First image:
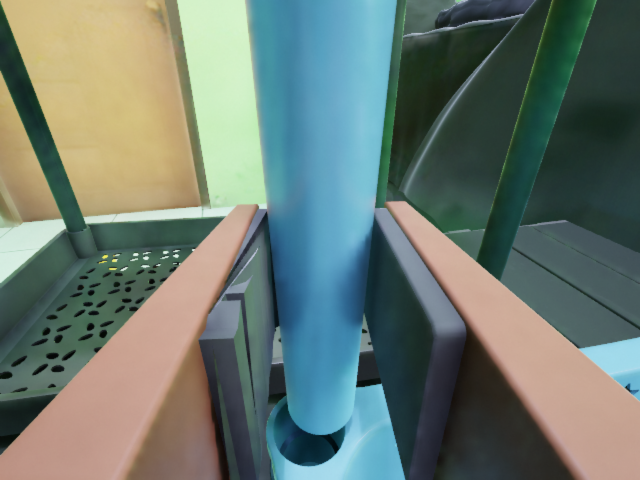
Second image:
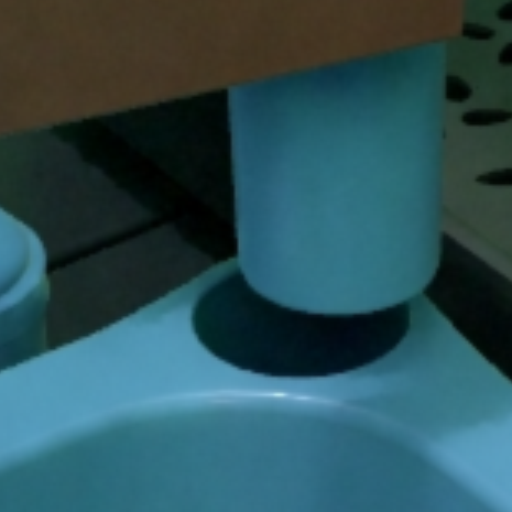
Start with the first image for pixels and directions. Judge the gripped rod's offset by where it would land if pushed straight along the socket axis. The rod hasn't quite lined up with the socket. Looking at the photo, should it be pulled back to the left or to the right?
It should be pulled back to the left.
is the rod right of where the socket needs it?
yes
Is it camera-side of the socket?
No.
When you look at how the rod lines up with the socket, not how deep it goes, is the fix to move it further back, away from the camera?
No
